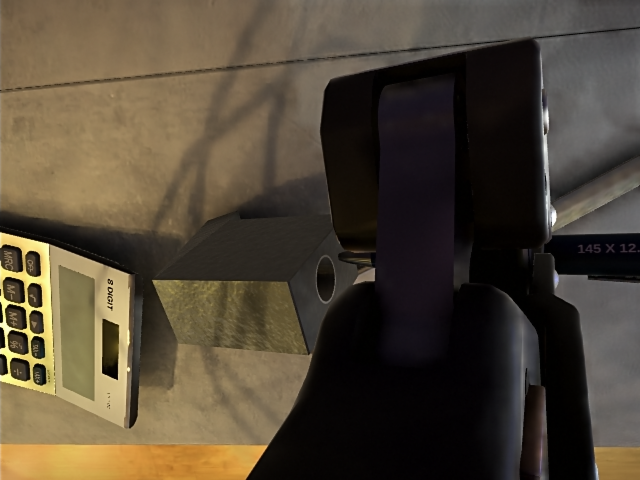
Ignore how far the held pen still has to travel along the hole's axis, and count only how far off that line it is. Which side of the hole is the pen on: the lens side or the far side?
the far side

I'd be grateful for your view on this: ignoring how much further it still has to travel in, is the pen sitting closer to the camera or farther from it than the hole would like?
farther

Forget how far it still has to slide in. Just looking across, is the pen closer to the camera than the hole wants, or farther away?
farther away

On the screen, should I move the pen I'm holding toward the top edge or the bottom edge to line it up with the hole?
bottom
